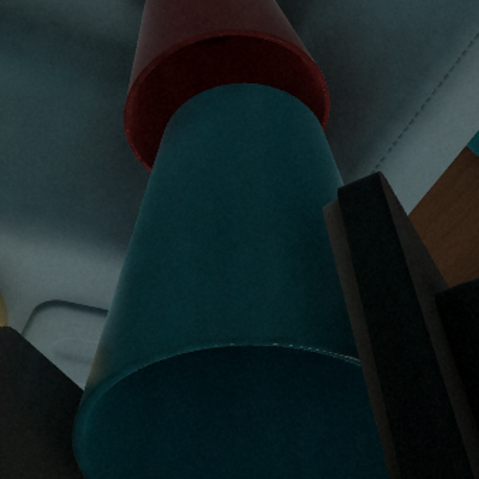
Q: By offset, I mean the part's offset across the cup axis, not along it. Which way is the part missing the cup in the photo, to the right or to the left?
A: It's missing it to the right.

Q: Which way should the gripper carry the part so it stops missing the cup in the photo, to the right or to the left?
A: It should carry it to the left.

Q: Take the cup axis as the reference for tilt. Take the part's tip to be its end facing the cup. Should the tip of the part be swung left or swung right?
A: It should be swung left.

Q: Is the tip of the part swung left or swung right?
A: It's swung right.

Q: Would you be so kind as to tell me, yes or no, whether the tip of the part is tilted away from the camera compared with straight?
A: Yes

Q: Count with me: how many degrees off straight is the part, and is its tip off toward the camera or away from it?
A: 3 degrees, away from the camera.

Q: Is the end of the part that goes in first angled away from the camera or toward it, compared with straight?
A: away
